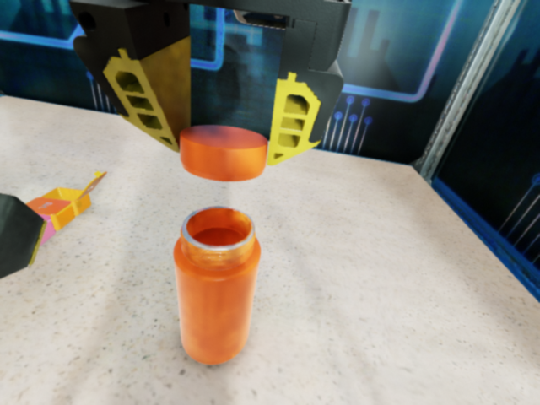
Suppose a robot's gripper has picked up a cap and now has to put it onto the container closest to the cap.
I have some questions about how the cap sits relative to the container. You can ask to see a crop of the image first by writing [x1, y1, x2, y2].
[140, 110, 320, 290]
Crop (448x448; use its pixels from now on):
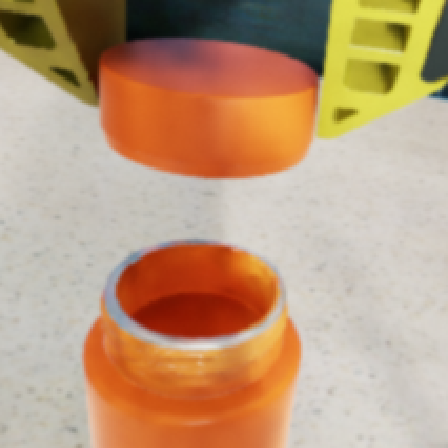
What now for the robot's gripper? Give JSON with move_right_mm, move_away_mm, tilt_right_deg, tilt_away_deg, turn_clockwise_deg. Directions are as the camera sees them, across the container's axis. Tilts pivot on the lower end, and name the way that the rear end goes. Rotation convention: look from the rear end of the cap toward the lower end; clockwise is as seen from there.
{"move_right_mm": -1.5, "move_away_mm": -27.8, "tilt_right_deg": -1, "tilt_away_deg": -2, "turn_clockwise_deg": 0}
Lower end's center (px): (209, 136)
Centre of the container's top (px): (198, 285)
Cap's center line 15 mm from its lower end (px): (212, 77)
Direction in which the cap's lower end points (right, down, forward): [-0.14, 0.87, 0.48]
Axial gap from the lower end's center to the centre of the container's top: 26 mm
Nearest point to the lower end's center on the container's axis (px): (201, 188)
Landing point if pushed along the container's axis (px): (206, 224)
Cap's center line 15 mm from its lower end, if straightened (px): (211, 78)
